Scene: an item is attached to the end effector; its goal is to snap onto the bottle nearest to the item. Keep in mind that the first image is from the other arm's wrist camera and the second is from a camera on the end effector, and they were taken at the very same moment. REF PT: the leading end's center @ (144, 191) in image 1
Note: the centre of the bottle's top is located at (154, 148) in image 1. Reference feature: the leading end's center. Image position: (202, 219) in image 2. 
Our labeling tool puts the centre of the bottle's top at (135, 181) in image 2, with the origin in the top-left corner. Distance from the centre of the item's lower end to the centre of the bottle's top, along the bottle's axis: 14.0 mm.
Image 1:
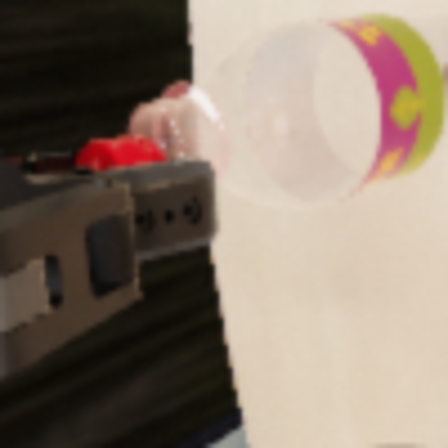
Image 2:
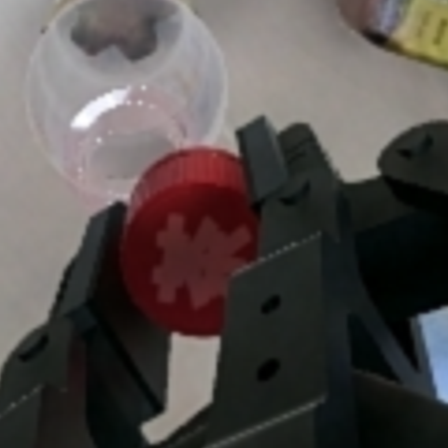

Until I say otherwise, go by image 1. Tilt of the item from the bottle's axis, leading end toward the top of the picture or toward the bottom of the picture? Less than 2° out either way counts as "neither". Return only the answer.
down
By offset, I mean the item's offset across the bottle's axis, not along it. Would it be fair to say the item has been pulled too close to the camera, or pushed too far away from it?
pulled
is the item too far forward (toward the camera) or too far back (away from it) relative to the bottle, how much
too far forward, 7.0 mm
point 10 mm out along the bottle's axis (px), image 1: (130, 154)
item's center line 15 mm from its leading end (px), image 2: (202, 260)
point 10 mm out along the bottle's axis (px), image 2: (137, 202)
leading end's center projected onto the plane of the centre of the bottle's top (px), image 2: (193, 188)
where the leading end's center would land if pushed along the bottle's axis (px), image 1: (178, 181)
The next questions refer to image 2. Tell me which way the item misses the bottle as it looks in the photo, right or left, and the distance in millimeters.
Right, 11.8 millimeters
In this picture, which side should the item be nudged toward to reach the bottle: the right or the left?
It should be nudged toward the left.
